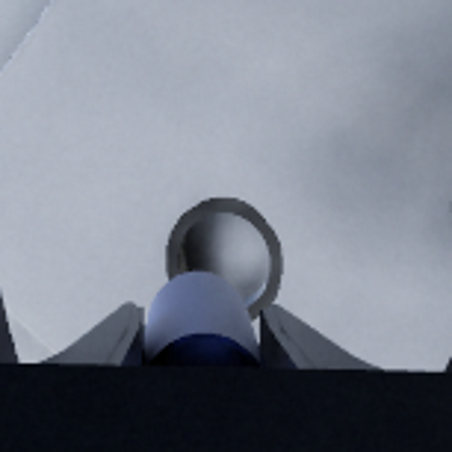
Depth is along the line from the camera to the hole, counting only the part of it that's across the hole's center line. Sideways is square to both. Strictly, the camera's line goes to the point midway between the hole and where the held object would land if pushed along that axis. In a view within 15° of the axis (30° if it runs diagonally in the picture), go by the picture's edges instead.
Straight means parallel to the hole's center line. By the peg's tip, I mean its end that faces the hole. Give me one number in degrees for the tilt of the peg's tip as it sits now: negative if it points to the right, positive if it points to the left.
+5°
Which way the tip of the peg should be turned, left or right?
It should be turned to the right.
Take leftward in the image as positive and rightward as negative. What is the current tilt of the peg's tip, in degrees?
5°
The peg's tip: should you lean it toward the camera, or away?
toward
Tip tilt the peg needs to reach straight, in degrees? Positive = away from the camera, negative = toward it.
-9°
